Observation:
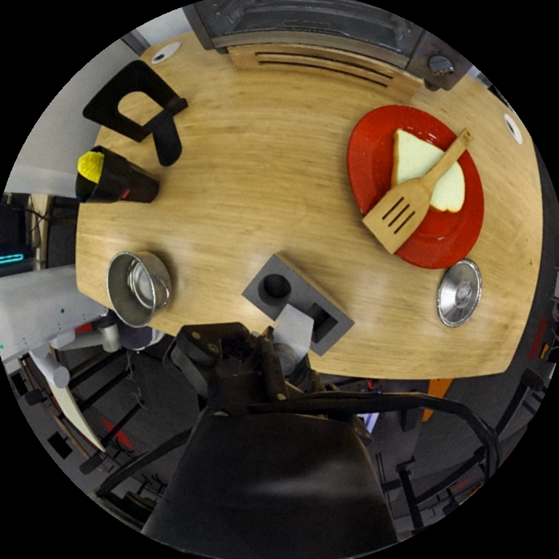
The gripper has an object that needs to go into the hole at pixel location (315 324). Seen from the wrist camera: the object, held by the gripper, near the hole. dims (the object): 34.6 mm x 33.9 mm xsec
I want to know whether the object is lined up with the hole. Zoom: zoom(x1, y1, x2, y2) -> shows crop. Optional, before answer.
zoom(240, 250, 380, 390)
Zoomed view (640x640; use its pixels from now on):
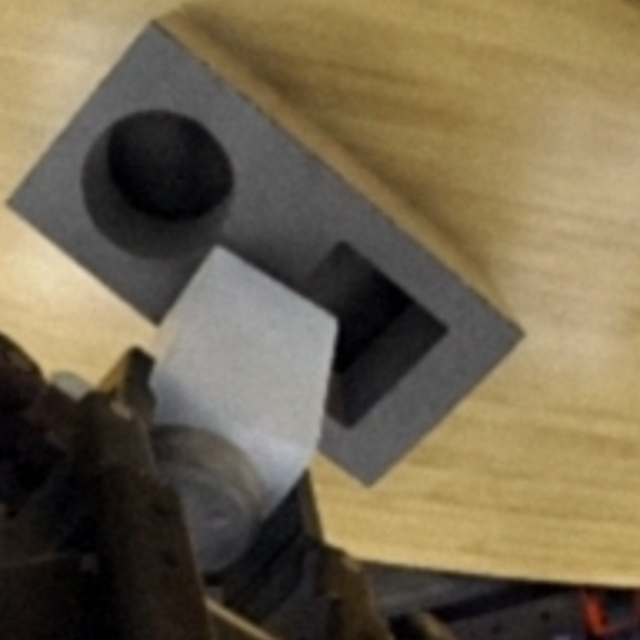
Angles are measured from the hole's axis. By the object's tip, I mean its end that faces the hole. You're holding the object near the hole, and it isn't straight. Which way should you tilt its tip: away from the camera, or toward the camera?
away
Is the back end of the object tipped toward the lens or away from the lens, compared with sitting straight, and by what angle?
Away from the lens, 9°
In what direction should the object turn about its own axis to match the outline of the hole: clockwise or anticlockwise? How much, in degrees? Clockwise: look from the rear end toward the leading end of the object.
Clockwise, 8°
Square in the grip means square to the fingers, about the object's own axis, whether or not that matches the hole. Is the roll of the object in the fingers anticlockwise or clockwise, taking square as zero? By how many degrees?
Anticlockwise, 7°
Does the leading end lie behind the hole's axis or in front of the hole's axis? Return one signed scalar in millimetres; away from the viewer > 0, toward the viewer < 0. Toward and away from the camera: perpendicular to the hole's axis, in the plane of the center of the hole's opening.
-7.1
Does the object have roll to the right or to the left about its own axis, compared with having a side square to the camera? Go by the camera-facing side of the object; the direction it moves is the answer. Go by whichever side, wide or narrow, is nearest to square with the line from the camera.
Right
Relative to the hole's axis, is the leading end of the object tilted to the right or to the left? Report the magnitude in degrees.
Right, 8°
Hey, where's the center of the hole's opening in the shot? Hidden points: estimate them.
[346, 339]
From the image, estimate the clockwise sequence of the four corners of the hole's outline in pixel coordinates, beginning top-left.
[341, 238], [451, 329], [348, 431], [240, 347]
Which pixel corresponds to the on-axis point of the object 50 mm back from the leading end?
[196, 462]
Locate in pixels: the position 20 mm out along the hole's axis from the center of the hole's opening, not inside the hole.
[351, 372]
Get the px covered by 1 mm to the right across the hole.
4.0
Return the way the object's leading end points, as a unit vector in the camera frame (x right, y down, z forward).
[0.23, -0.33, 0.92]
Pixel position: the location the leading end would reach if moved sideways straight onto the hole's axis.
[348, 354]
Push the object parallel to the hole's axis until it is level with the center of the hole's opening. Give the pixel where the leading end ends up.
[242, 317]
